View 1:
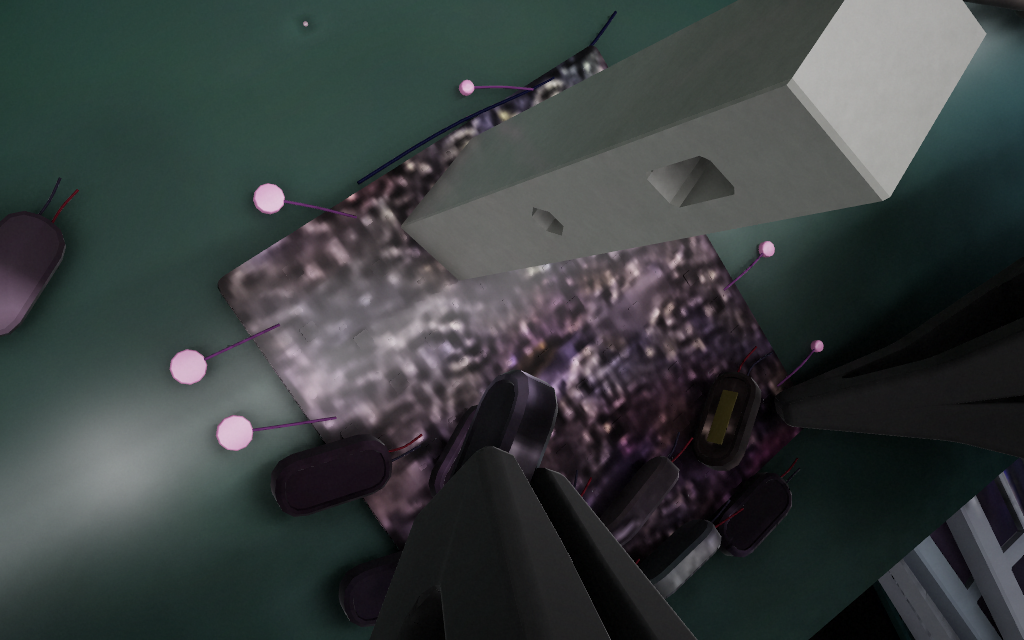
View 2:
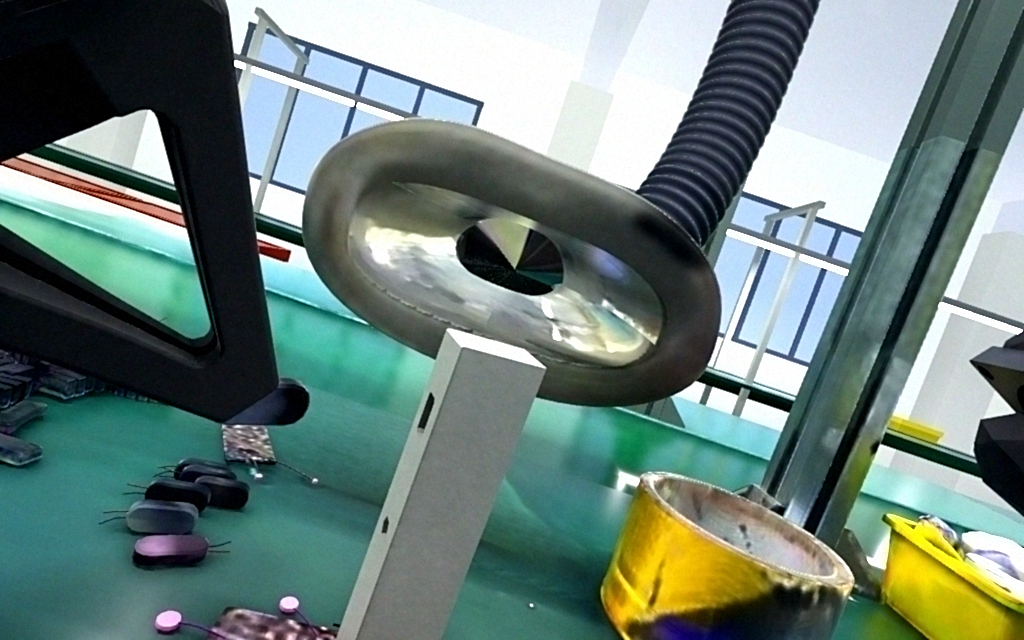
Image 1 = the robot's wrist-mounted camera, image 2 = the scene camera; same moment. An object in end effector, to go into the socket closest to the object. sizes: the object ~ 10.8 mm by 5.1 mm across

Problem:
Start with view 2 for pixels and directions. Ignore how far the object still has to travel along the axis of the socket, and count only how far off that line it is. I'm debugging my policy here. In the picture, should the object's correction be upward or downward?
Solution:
Upward

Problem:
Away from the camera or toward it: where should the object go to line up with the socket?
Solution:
Toward it

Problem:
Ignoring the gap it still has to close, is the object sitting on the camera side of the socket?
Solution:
No

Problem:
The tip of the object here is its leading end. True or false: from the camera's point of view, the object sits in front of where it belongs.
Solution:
False

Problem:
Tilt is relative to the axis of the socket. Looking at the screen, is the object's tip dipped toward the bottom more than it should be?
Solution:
No

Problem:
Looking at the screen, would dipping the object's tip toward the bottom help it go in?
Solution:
Yes

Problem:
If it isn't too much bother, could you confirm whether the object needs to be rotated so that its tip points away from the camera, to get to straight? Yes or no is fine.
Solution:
No
